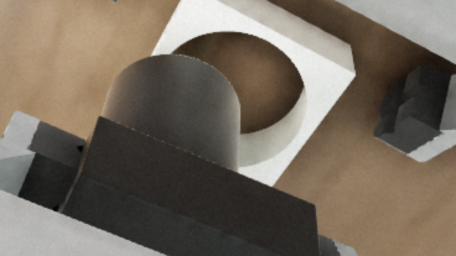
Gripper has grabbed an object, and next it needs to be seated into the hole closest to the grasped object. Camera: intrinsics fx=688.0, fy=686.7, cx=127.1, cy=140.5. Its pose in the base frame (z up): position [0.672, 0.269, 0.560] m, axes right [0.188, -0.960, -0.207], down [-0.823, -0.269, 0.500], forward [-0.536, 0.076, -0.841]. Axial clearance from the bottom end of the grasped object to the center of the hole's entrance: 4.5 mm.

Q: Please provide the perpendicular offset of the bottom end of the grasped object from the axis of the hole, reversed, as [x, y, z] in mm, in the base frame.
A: [4.2, -13.7, 0.0]
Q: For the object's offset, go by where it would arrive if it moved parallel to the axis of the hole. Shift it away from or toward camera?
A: Toward
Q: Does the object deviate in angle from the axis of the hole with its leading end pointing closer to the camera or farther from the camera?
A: Closer
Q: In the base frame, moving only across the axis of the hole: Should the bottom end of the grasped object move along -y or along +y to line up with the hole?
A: -y
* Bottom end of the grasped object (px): [172, 110]
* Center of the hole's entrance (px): [227, 103]
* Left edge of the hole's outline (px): [153, 84]
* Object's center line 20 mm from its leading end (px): [164, 158]
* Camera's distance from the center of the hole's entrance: 18.7 cm
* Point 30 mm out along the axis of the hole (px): [216, 161]
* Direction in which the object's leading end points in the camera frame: [0.15, -0.62, 0.77]
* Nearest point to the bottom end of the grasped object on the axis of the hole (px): [226, 111]
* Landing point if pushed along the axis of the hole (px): [174, 103]
